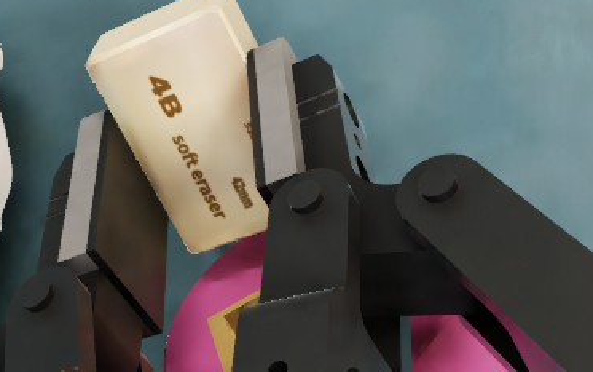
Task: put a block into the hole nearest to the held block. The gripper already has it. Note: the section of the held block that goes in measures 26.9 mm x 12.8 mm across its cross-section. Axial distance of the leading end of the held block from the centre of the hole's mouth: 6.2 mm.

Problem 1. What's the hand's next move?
Swing the block's rear end 5° closer to the camera, pivoting on its leading end. Turn it 16° counterclockwise, as seen from its rear end. Shift the block 20.0 mm closer to the camera. Then slide it straight in.
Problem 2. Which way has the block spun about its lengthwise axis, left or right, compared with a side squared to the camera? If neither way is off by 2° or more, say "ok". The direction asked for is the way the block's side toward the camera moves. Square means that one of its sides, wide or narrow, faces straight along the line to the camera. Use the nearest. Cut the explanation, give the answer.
Left
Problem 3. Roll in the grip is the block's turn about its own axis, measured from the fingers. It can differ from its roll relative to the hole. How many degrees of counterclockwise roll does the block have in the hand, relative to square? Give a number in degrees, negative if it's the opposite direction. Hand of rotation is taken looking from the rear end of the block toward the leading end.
0
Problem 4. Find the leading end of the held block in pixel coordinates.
[259, 218]
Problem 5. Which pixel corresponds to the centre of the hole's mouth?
[304, 299]
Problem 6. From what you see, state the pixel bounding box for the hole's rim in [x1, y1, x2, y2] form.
[223, 236, 392, 366]
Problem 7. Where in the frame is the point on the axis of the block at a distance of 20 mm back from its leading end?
[211, 132]
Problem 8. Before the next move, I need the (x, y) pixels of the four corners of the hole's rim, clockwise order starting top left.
[223, 315], [363, 236], [392, 281], [240, 366]
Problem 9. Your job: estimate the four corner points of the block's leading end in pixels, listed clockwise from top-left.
[200, 224], [323, 177], [323, 212], [193, 261]
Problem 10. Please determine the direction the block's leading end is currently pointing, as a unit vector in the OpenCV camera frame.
[0.44, 0.84, 0.31]
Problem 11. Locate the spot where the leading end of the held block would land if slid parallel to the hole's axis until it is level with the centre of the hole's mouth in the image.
[273, 243]
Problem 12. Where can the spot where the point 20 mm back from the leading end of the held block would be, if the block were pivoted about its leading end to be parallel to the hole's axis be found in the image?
[211, 136]
